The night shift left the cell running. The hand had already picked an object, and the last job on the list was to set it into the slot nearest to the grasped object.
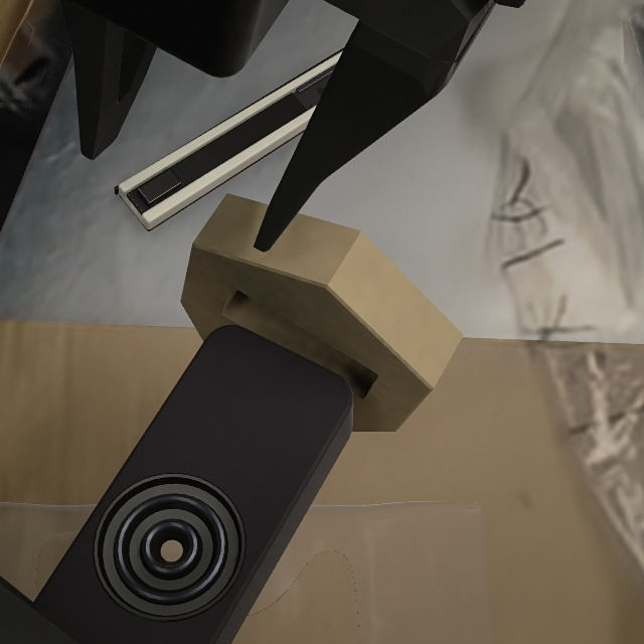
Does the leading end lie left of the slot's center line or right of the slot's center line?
right
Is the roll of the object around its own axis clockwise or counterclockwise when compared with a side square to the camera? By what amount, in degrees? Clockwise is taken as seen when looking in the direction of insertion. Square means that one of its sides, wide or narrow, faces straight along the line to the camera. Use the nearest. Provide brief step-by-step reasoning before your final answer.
Across its leading end, its midline runs from (234, 334) to (352, 393)
Square to the camera, that would run from (235, 327) to (350, 399)
So it's rolled about 14° counterclockwise
Final answer: 14° counterclockwise
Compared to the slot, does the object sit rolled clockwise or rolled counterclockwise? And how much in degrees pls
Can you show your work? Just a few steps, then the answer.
Across its leading end, its midline runs from (234, 334) to (352, 393)
Matched to the slot, that would run from (234, 328) to (350, 398)
So it's rolled about 12° counterclockwise
Final answer: 12° counterclockwise
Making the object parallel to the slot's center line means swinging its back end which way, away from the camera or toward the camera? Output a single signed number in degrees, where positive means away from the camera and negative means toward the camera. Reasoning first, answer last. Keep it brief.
If it were straight, the object would be seen about 69° from end-on
It's seen about 68° from end-on
Its back end leans 69 - 68 = 1° toward the camera, so its leading end points away from the camera
Final answer: +1
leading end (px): (292, 363)
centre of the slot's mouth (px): (298, 344)
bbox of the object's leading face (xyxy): [232, 317, 353, 407]
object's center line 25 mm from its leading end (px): (247, 436)
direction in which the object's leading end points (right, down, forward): [0.48, -0.78, 0.41]
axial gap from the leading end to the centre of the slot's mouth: 5.0 mm
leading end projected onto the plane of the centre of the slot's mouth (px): (301, 348)
